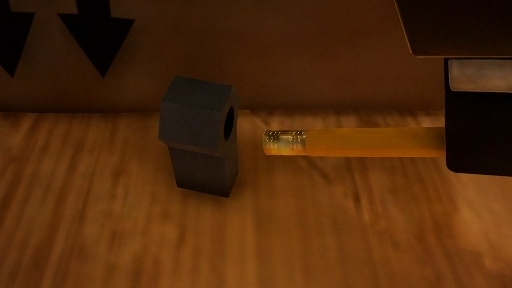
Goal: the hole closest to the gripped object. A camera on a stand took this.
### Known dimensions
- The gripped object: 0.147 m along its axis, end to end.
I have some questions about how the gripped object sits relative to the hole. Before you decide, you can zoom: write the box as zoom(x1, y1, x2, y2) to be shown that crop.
zoom(210, 70, 380, 240)
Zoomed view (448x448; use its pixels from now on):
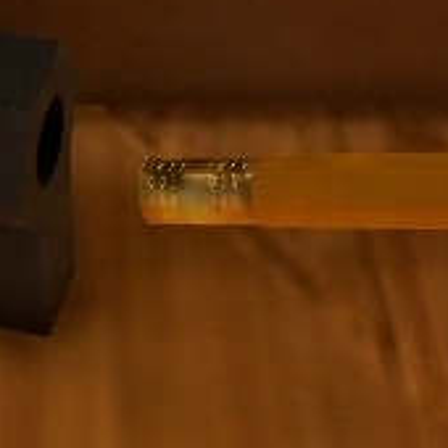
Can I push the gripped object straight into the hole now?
Not yet. Tilt the gripped object's back end 10.1° down in the image and 15.9° away from the camera, pivoting on its leading end. Shift the gripped object 3.4 mm up in the image and 2.5 mm towards the camera. Then push it straight in.
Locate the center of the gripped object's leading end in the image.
(151, 190)
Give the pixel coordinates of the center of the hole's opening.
(50, 139)
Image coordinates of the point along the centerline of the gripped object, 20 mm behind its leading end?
(321, 189)
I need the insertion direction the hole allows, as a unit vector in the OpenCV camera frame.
[-0.96, -0.19, 0.19]
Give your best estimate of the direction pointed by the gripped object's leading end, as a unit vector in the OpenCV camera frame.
[-0.89, 0.00, 0.45]
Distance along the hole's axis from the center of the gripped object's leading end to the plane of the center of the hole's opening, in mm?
11.9 mm
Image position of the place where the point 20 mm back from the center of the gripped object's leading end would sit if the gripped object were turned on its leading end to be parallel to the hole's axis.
(328, 223)
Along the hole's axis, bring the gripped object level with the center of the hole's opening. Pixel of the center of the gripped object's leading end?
(50, 170)
